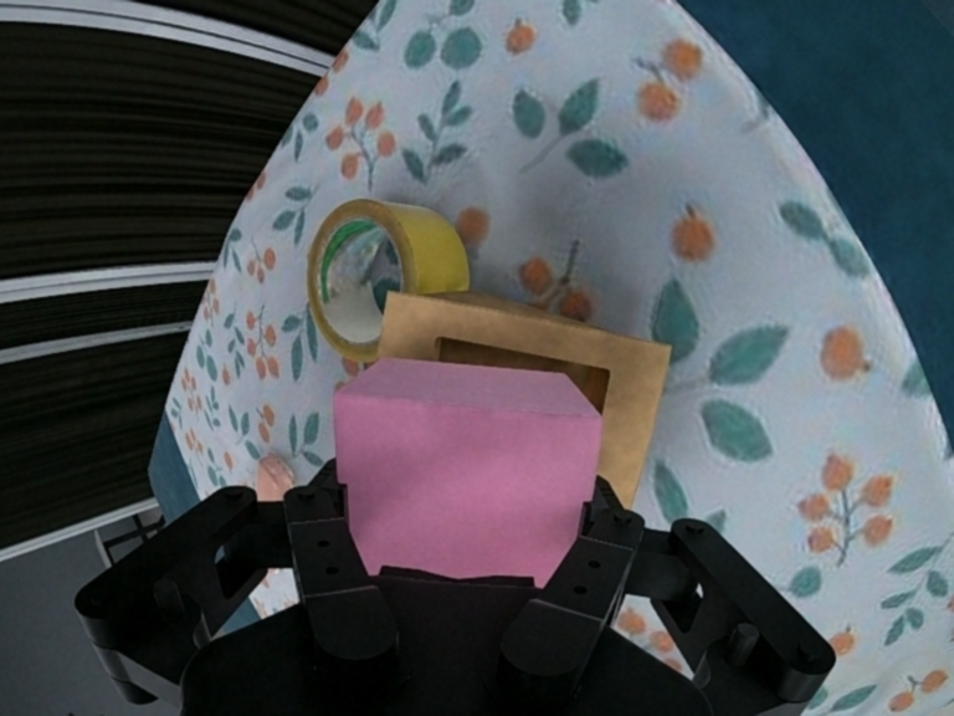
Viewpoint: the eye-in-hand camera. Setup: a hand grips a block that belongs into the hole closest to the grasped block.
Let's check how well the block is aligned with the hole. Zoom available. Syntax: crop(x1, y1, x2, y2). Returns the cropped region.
crop(190, 236, 670, 716)
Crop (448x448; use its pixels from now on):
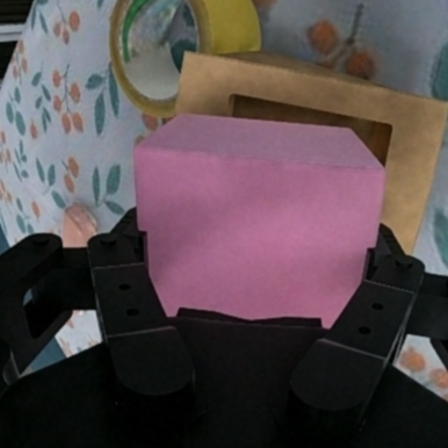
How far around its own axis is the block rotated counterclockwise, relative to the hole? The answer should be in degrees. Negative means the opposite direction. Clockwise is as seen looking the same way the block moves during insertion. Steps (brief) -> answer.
Across its leading end, its midline runs from [177, 191] to [344, 205]
Matched to the hole, that would run from [178, 183] to [343, 213]
So it's rolled about 6° counterclockwise
Answer: 6
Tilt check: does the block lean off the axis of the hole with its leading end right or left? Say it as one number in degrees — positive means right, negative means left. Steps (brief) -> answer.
Leading end at [260, 199]
50 mm back along its center line: [255, 258]
If it were straight, that would be at [258, 247]
The difference has a component of 4.5 px left
At about 3.19 px/mm, that's 4.5 / 3.19 = 1.4 mm
Its back end leans asin(1.4 / 50) = 2° that way, so its leading end points right
Answer: 2
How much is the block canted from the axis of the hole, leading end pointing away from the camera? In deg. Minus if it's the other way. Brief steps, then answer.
If it were straight, the block would be seen about 18° from end-on
It's seen about 22° from end-on
Its back end leans 22 - 18 = 4° away from the camera, so its leading end points towards the camera
Answer: -4
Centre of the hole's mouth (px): [299, 189]
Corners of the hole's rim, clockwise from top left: [230, 93], [396, 124], [360, 272], [205, 248]
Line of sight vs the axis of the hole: 17°
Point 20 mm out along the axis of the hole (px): [303, 203]
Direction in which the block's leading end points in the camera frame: [0.02, -0.18, 0.98]
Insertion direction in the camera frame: [0.00, -0.11, 0.99]
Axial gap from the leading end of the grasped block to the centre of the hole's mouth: 6.1 mm
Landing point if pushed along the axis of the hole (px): [261, 195]
